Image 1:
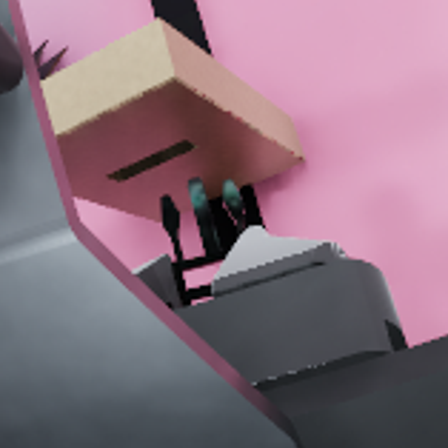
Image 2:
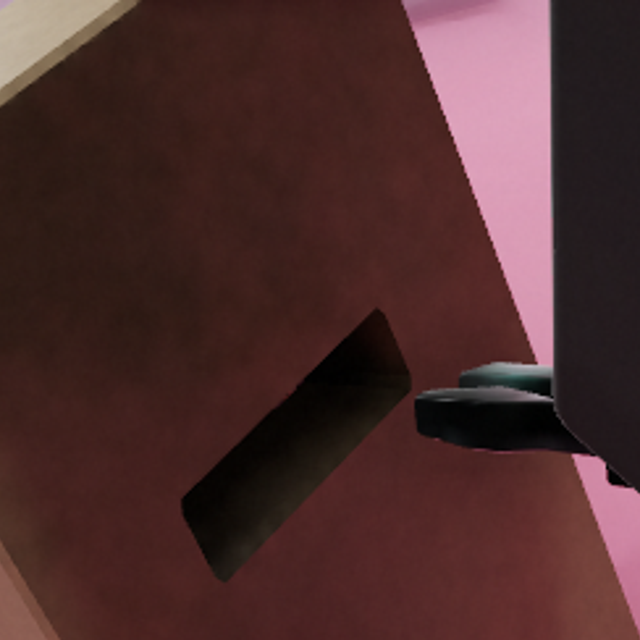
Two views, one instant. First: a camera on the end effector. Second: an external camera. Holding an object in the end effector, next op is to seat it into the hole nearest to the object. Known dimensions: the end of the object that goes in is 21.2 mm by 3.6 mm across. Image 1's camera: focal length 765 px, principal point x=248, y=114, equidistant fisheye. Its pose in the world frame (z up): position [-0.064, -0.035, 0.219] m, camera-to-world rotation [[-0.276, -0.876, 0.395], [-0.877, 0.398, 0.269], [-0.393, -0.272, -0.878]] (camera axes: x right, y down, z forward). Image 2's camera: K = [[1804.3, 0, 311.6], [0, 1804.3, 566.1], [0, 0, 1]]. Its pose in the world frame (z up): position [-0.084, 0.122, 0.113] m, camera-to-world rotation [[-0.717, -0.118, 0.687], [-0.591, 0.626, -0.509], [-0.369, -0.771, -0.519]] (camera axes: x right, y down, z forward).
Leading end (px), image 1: x=193, y=179
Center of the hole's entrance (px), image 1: x=151, y=161
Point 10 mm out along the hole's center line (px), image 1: x=160, y=196
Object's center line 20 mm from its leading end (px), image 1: x=213, y=253
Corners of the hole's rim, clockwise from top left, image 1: x=104, y=176, x=185, y=139, x=199, y=146, x=120, y=182
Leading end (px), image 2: x=471, y=388
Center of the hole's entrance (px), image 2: x=303, y=441
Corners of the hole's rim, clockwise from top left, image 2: x=176, y=503, x=380, y=303, x=415, y=385, x=221, y=587
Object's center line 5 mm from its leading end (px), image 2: x=524, y=392
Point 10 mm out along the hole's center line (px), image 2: x=402, y=450
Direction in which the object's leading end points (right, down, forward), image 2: [-0.71, -0.13, 0.69]
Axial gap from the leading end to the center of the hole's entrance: 8.9 mm
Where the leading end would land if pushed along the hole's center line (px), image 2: x=383, y=382
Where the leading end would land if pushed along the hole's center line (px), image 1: x=185, y=148

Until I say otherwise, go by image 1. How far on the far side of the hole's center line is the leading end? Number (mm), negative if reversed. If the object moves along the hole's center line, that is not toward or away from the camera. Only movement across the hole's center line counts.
-2.7

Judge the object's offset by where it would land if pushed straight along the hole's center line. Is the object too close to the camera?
Yes.

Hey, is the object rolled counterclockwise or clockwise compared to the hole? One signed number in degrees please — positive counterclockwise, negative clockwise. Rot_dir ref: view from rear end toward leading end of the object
-24.1

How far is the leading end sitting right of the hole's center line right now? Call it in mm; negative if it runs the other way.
+9.5

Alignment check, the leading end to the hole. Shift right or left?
Left

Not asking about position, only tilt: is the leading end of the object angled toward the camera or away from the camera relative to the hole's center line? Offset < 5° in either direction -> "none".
none

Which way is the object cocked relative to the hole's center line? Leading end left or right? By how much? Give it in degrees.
Right, 0.8°
